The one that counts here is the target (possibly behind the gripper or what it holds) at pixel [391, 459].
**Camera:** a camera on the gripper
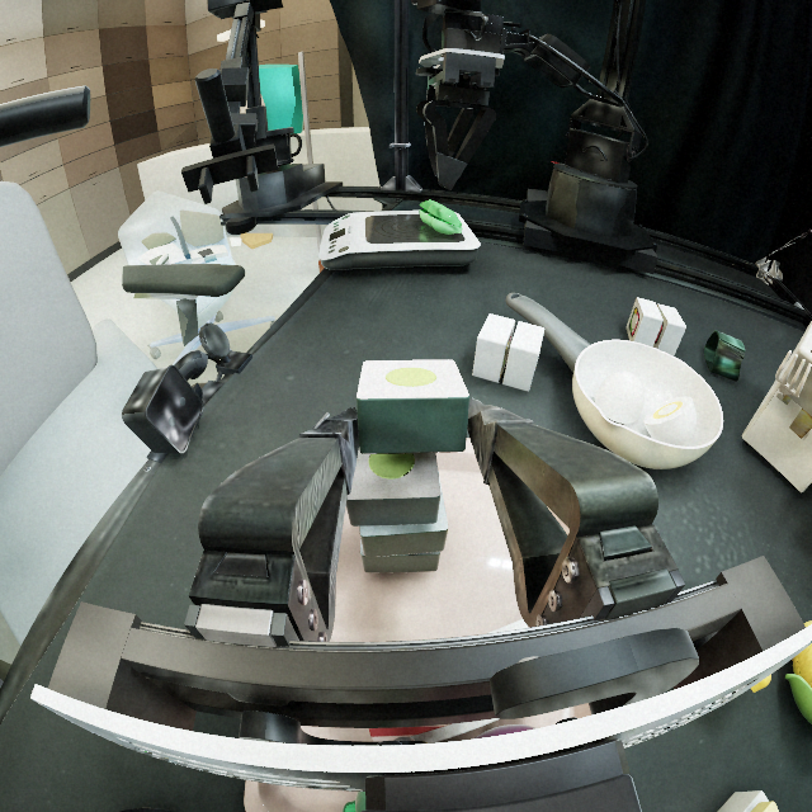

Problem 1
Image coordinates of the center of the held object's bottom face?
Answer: [410, 428]

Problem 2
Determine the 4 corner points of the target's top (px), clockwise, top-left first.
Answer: [348, 427], [433, 424], [442, 496], [343, 499]

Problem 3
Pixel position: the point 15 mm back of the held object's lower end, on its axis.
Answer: [410, 392]

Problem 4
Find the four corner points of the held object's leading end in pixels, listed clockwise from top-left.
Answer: [365, 408], [452, 406], [466, 453], [359, 455]

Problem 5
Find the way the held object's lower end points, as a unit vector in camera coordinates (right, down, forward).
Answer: [0.00, 0.90, 0.43]

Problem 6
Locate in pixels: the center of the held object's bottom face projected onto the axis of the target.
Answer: [390, 435]

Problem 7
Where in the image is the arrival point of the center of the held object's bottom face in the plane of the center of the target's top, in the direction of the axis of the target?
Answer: [410, 453]

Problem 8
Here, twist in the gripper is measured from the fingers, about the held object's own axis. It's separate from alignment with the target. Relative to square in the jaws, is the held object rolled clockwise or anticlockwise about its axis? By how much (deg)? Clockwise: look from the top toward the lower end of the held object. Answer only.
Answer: 0.9° clockwise

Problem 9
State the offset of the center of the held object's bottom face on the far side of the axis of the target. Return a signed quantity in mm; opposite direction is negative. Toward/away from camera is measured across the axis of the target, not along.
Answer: 3.4

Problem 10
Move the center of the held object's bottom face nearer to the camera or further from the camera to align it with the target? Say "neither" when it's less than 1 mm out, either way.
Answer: Nearer

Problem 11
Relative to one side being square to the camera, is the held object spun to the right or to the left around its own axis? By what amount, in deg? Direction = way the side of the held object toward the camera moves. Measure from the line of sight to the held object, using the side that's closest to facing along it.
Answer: 2.6° right

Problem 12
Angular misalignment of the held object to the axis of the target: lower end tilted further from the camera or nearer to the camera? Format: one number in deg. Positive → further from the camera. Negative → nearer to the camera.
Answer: -18.2
